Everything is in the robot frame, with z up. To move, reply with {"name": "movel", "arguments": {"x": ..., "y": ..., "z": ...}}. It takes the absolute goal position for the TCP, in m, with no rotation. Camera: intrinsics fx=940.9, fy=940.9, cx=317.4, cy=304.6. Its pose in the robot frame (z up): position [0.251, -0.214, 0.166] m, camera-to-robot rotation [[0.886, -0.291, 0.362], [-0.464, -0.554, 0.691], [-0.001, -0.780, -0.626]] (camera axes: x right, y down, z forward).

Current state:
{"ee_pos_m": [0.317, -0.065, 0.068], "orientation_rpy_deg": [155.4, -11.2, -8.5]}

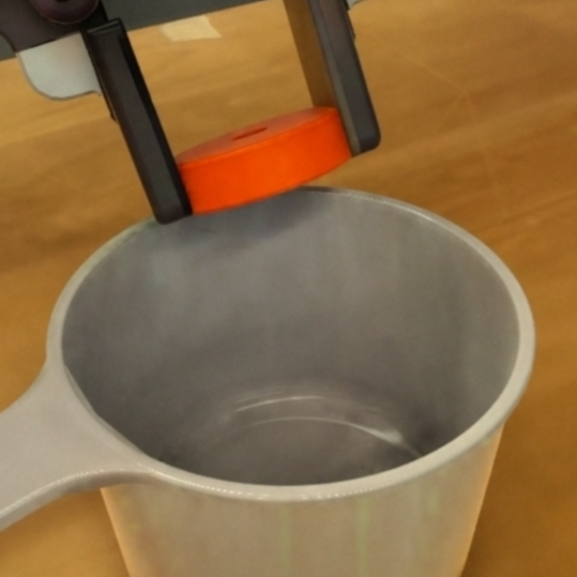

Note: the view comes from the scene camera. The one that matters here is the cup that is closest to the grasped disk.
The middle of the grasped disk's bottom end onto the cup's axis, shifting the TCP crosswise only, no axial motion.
{"name": "movel", "arguments": {"x": 0.308, "y": -0.094, "z": 0.068}}
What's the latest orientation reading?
[155.4, -11.2, -8.5]
